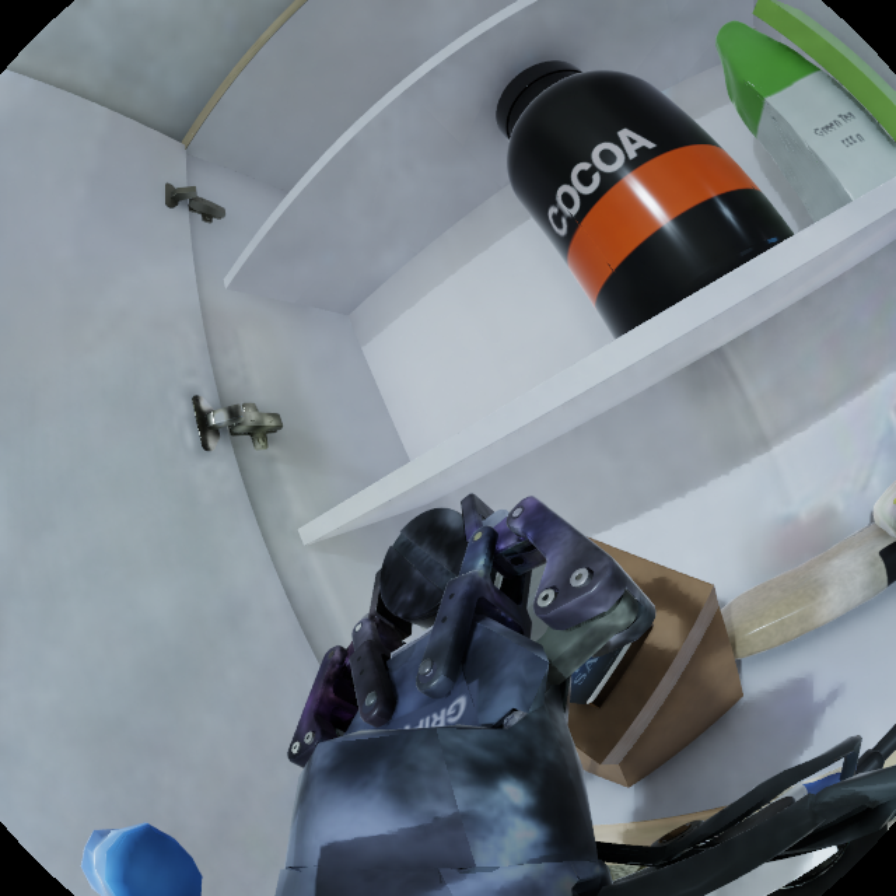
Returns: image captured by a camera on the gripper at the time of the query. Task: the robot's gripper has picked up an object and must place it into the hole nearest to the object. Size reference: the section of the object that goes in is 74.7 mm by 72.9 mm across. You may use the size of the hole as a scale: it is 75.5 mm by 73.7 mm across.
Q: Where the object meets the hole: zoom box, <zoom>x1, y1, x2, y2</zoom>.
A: <zoom>410, 400, 760, 750</zoom>
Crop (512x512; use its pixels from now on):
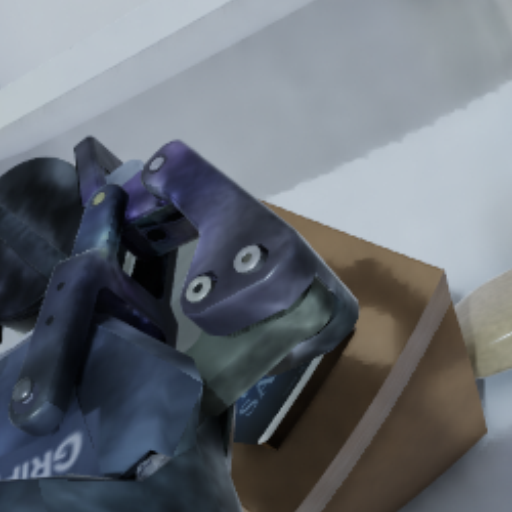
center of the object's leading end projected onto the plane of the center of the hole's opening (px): [254, 354]

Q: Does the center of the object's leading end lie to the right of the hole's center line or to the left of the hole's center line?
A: left

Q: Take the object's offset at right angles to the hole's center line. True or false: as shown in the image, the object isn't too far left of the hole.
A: False
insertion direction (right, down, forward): [0.60, 0.62, 0.50]

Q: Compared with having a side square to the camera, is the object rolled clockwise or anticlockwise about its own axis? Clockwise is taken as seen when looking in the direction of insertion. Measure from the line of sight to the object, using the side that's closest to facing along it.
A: clockwise
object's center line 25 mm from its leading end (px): [229, 341]

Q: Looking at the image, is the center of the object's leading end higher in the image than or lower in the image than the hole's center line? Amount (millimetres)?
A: 2 mm higher

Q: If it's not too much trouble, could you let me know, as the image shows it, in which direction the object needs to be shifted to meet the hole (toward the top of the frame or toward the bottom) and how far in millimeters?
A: Toward the bottom of the frame, 2 mm
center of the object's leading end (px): [250, 351]
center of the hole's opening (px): [261, 356]
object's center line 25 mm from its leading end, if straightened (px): [231, 337]
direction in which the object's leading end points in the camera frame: [0.65, 0.56, 0.52]
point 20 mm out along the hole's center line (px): [247, 346]

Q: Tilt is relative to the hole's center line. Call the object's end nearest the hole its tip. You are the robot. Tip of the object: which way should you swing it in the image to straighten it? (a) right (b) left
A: b

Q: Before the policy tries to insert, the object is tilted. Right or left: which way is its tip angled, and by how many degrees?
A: Right, 3 degrees
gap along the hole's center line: 6 mm

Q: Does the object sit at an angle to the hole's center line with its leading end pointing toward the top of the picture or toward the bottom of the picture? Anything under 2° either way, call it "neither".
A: up

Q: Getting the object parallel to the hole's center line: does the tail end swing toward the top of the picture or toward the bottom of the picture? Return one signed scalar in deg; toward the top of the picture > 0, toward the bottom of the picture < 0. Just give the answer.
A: +3
